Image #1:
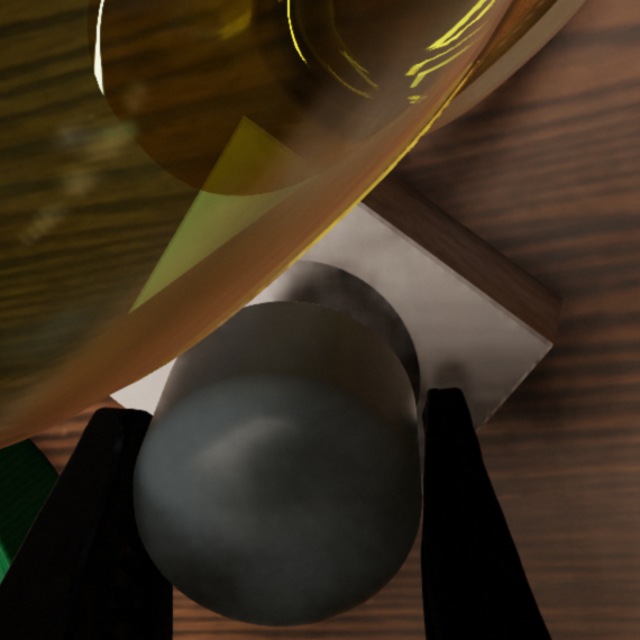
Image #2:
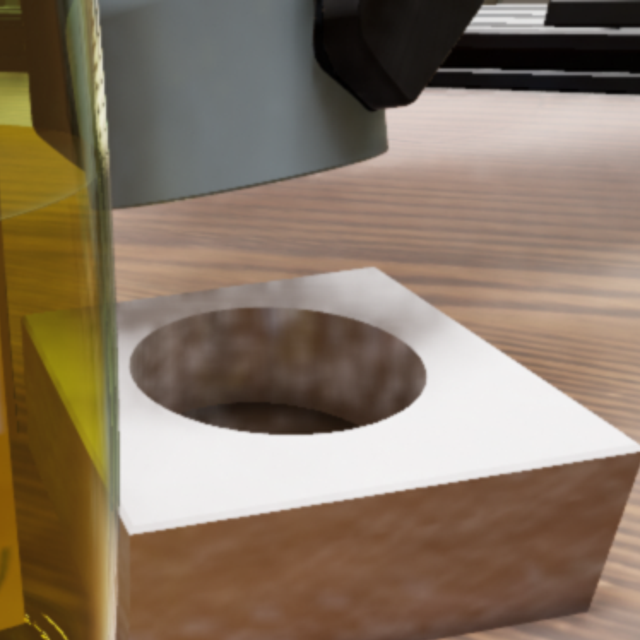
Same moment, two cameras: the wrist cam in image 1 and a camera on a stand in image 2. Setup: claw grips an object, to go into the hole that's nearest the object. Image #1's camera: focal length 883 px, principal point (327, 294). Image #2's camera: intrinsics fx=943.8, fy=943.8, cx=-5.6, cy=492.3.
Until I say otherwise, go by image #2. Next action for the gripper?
Tilt the object's back end 10.6° to the right and 11.7° toward the viewer, pivoting on its leading end. Shift the object 6.5 mm to the right. Then slide it straight in.
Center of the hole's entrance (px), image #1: (307, 370)
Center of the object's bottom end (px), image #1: (289, 416)
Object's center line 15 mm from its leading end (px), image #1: (279, 480)
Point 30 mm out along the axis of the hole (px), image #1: (234, 457)
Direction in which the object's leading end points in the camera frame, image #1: [0.04, -0.38, 0.93]
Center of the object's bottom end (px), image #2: (233, 180)
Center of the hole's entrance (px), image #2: (272, 363)
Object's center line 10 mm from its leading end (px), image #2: (222, 90)
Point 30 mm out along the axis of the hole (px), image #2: (296, 122)
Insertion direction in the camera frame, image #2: [0.07, 0.83, 0.55]
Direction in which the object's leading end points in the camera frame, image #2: [0.20, 0.92, 0.32]
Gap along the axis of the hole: 23.6 mm
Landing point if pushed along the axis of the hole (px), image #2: (221, 361)
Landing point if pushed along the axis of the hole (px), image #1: (339, 353)
